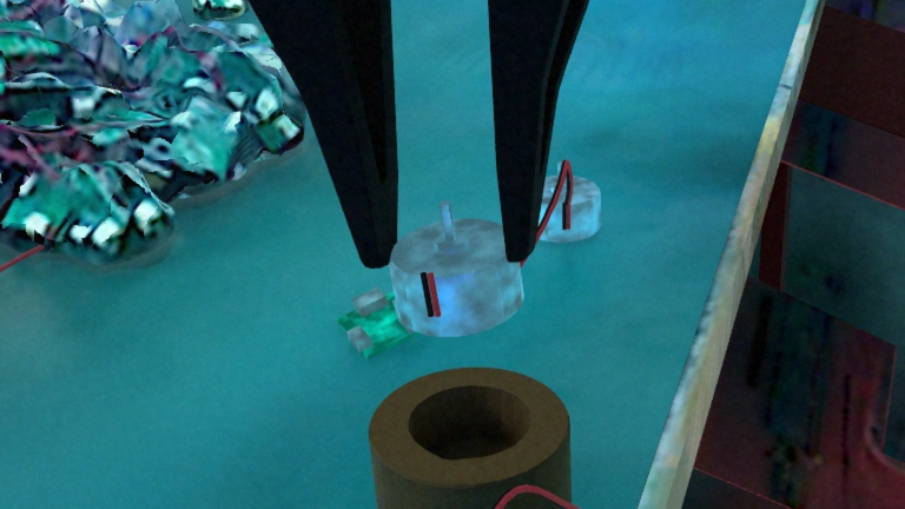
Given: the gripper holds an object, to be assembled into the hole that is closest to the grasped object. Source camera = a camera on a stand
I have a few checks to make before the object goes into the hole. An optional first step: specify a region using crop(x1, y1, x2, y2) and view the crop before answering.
crop(290, 69, 730, 509)
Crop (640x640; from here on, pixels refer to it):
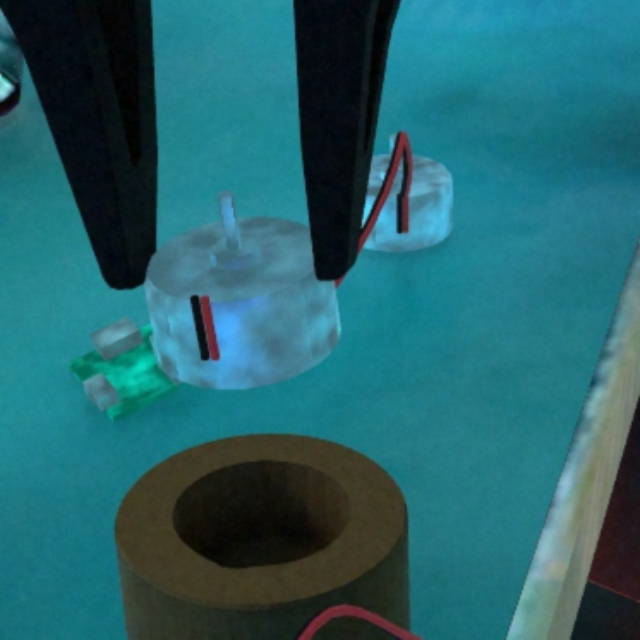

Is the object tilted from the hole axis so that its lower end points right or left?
right

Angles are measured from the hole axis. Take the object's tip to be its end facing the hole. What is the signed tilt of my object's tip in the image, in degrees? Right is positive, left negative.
4°
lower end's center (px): [248, 339]
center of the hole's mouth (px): [260, 512]
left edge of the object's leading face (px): [156, 351]
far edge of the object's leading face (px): [245, 294]
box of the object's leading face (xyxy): [157, 293, 340, 389]
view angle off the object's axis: 60°
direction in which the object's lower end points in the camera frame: [0.14, 0.87, 0.47]
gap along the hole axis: 0.0276 m
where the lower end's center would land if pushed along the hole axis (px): [260, 514]
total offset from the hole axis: 0.0003 m
